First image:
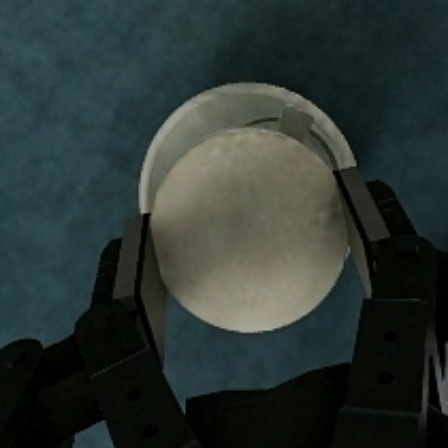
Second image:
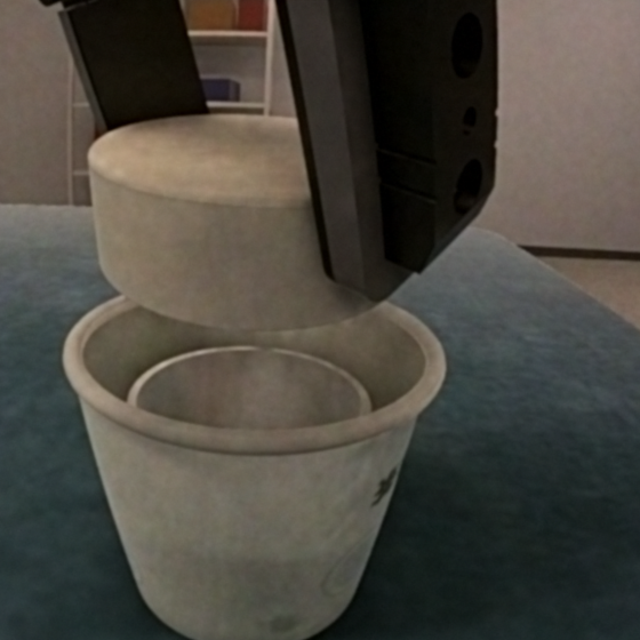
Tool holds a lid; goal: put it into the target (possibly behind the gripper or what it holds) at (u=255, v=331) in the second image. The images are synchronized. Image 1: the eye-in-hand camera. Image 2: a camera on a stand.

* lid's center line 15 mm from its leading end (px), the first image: (249, 227)
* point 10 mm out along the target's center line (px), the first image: (241, 200)
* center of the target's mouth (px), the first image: (246, 196)
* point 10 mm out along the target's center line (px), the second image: (256, 282)
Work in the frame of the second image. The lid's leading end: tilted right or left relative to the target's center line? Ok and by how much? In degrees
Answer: left, 1°
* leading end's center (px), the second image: (251, 248)
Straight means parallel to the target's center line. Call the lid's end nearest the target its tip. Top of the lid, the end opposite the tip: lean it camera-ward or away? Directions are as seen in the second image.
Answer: Away
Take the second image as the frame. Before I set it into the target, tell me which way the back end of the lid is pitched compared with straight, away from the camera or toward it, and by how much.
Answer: Toward the camera by 10°
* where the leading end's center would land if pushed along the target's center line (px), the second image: (249, 340)
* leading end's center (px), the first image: (248, 214)
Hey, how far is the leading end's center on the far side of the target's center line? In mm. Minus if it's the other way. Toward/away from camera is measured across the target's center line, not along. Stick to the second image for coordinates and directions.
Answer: -4.5
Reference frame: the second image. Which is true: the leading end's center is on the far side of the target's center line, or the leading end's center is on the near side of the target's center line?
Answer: near side
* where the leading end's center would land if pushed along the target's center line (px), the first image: (256, 205)
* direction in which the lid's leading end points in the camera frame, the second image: [-0.07, 0.91, 0.41]
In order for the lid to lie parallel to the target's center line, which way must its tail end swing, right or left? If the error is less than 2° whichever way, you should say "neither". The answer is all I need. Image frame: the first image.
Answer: left
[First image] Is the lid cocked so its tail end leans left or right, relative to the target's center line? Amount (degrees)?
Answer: right, 10°
